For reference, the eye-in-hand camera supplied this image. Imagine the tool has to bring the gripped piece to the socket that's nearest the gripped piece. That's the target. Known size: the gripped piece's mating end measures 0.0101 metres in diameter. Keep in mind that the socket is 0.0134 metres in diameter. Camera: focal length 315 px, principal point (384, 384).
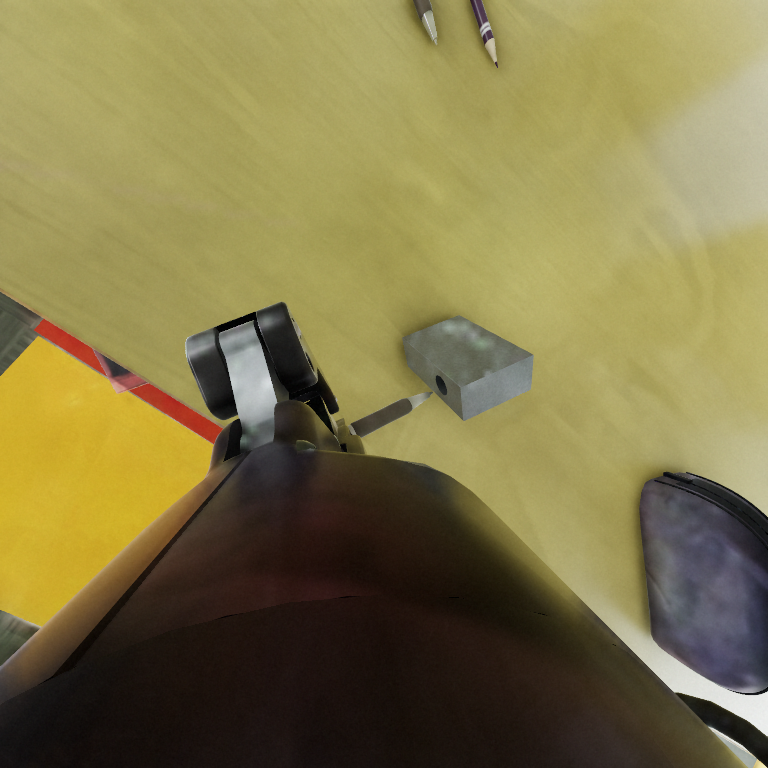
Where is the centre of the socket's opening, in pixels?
(441, 385)

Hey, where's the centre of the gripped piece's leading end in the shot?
(432, 392)

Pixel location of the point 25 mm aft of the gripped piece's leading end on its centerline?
(399, 408)

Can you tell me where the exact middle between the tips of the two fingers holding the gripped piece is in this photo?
(332, 440)

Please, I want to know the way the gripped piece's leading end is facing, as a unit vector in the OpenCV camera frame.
[0.85, -0.39, 0.35]

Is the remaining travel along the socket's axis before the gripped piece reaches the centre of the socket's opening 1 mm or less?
no

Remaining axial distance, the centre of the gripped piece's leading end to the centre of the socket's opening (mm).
5 mm

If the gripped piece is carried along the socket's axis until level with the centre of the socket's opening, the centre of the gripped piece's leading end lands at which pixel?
(438, 389)

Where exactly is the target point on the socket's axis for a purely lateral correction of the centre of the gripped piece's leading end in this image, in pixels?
(434, 388)

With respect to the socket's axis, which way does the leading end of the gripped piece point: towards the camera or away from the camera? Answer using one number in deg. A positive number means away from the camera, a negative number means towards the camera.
+9

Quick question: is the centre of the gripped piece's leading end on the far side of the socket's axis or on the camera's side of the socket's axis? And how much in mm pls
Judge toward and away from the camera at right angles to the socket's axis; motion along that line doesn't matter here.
7 mm to the far side
